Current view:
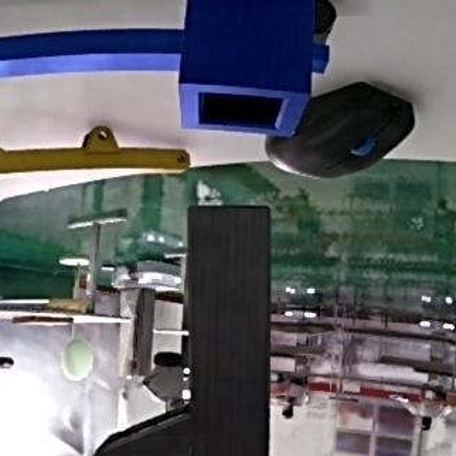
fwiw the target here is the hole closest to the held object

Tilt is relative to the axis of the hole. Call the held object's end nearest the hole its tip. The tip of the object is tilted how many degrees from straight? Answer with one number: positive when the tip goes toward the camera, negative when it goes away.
+3.4°
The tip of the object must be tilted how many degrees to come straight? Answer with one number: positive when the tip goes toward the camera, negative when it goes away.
-3.4°
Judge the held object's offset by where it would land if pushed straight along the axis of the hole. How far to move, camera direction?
2 mm away from the camera.
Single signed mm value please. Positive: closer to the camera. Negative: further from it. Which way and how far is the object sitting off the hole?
2
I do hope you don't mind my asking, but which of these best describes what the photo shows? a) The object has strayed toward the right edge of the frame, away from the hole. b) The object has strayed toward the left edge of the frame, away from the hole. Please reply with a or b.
b
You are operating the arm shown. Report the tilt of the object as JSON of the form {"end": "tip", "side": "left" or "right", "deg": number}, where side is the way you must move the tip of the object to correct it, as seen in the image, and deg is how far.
{"end": "tip", "side": "right", "deg": 3.9}
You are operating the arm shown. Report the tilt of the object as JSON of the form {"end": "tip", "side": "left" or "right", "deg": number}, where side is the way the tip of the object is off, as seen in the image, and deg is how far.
{"end": "tip", "side": "left", "deg": 3.9}
